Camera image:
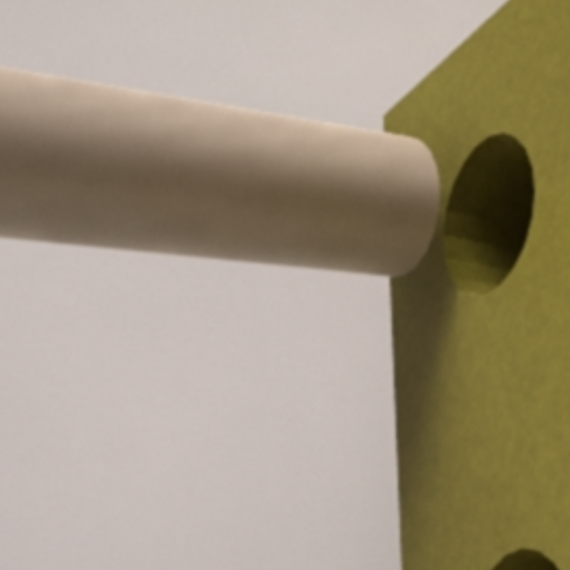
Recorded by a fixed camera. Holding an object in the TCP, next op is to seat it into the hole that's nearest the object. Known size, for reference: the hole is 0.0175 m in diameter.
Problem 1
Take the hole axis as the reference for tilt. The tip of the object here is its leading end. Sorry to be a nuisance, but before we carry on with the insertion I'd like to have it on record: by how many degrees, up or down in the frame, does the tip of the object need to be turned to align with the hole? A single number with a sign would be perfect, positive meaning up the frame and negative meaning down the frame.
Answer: -4°

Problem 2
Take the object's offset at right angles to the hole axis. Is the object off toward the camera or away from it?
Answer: away

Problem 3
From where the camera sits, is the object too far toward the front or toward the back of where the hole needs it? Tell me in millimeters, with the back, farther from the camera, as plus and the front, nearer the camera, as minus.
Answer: +11.2 mm

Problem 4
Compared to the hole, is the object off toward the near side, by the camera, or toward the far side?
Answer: Toward the far side, 11.2 mm.

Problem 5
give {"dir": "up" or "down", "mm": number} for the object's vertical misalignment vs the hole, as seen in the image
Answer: {"dir": "down", "mm": 1.2}

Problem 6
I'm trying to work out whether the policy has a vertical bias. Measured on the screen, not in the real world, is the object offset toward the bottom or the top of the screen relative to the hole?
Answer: Bottom

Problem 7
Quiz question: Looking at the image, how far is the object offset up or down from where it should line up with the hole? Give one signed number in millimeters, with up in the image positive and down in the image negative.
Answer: -1.2 mm

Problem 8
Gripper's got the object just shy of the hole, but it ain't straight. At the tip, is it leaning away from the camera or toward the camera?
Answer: Away
